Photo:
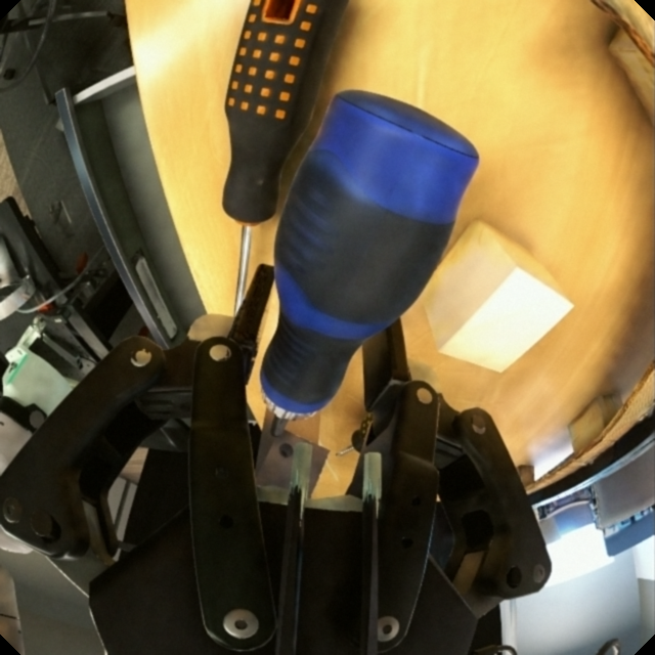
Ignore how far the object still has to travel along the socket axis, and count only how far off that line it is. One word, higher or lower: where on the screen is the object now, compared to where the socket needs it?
higher
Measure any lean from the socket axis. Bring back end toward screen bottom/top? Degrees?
Toward screen bottom, 7.0°
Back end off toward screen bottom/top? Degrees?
Toward screen top, 7.0°
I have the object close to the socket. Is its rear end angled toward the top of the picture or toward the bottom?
Top
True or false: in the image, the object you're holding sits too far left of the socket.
True
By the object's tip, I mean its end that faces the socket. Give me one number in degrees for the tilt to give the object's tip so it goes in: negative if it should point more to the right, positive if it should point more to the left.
-2.6°
